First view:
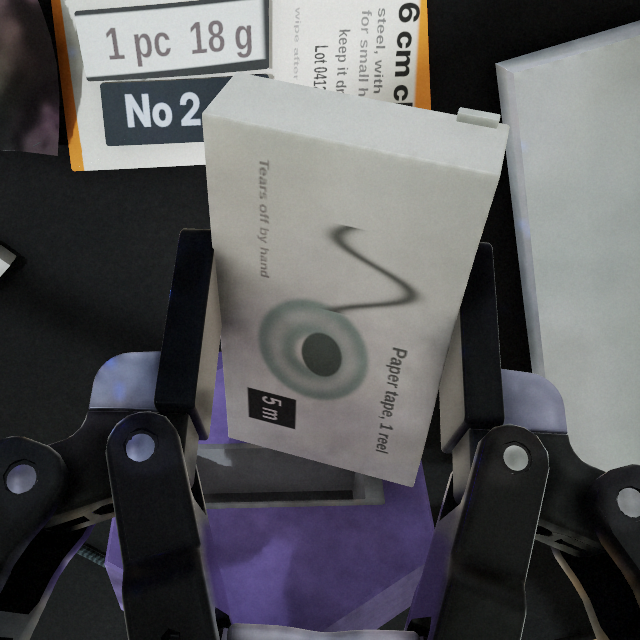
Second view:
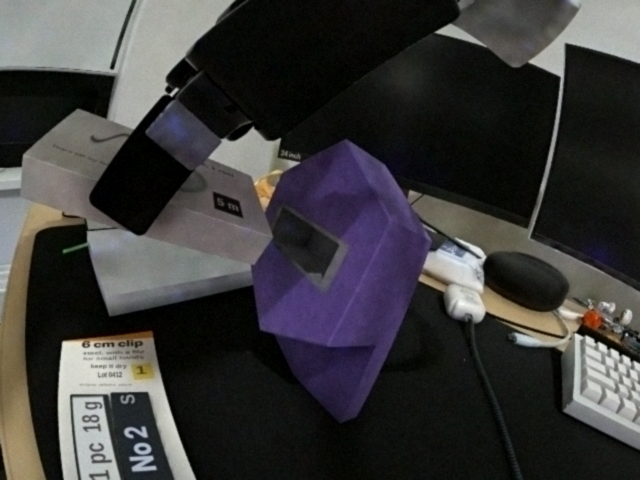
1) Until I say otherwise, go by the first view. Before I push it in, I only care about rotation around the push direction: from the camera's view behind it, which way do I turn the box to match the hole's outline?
Counterclockwise

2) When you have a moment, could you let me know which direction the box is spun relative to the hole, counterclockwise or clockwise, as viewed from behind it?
Clockwise

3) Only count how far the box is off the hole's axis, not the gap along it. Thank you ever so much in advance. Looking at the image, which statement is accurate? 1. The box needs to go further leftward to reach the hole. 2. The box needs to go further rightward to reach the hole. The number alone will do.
1

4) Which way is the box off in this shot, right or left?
It's off to the right.

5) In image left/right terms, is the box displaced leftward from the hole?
No

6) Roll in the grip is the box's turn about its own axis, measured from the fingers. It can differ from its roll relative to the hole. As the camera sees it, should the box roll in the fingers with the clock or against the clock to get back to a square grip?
against the clock

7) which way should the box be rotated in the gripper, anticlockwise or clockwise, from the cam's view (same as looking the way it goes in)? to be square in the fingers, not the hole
anticlockwise
